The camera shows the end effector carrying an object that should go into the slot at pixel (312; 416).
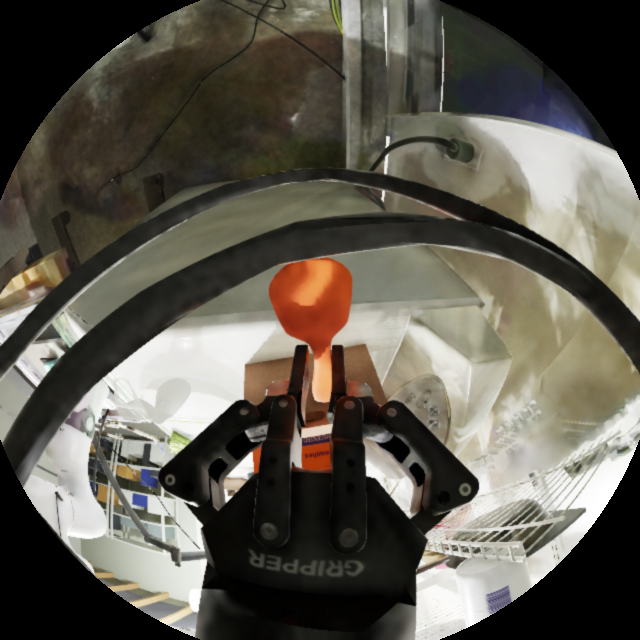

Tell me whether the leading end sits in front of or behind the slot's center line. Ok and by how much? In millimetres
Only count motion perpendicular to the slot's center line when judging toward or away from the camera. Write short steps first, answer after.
Leading end at [326, 398], slot at [312, 416]
Gap along the axis ≈ 14.6 mm
Pushed straight in, it lands at [327, 405]
Its miss has a component of 9.2 px away from the viewer
Scale that way ≈ 0.89 px/mm
Offset = 9.2 / 0.89 = 10.3 mm
=> 10.3 mm behind
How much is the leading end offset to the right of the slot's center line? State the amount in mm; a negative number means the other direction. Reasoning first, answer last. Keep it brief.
Leading end at [326, 398], slot at [312, 416]
Gap along the axis ≈ 14.6 mm
Pushed straight in, it lands at [327, 405]
Its miss has a component of 16.7 px to the right
Scale that way ≈ 0.99 px/mm
Offset = 16.7 / 0.99 = 16.9 mm
=> 16.9
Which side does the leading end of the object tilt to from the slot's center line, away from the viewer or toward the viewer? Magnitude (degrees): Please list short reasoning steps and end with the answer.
Leading end at [326, 398]
50 mm back along its center line: [323, 380]
If it were straight, that would be at [323, 371]
The difference has a component of 8.2 px toward the viewer
At about 1.07 px/mm, that's 8.2 / 1.07 = 7.7 mm
Its rear end leans asin(7.7 / 50) = 9° that way, so its leading end points away from the viewer
=> 9 deg away
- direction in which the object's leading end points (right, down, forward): [0.07, 0.59, 0.80]
